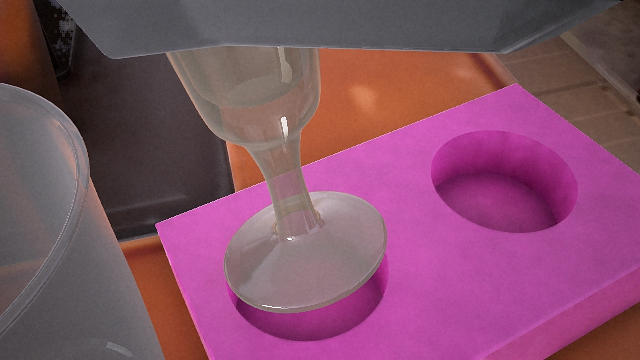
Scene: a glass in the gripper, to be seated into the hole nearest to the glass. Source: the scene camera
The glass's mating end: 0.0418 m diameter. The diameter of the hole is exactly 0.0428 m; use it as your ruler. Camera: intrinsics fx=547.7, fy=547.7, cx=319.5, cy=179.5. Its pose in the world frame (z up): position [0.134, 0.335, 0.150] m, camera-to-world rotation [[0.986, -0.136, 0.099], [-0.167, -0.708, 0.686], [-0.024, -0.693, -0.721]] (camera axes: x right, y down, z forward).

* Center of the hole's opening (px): [307, 266]
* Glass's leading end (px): [305, 248]
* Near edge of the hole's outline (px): [312, 341]
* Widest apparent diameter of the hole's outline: 164 px
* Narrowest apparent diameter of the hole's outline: 135 px
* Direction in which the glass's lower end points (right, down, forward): [0.22, 0.80, 0.56]
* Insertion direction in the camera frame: [0.02, 0.69, 0.72]
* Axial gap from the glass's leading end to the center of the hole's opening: 8.1 mm
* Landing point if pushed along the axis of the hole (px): [306, 267]
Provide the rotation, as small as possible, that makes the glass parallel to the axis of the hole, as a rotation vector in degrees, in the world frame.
[12, 10, 0]
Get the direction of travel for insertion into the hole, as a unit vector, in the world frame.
[0.00, 0.00, -1.00]
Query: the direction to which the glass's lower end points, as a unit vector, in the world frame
[0.16, -0.21, -0.96]
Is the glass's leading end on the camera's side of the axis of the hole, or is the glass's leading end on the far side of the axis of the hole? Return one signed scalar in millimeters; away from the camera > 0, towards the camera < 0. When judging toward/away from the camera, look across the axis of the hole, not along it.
-0.4
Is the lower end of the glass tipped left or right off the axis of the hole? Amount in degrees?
11° right
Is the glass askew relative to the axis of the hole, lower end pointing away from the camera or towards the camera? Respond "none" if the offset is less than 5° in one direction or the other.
Towards
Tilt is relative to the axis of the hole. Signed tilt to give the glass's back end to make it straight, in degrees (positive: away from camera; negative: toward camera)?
-12°
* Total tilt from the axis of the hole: 16°
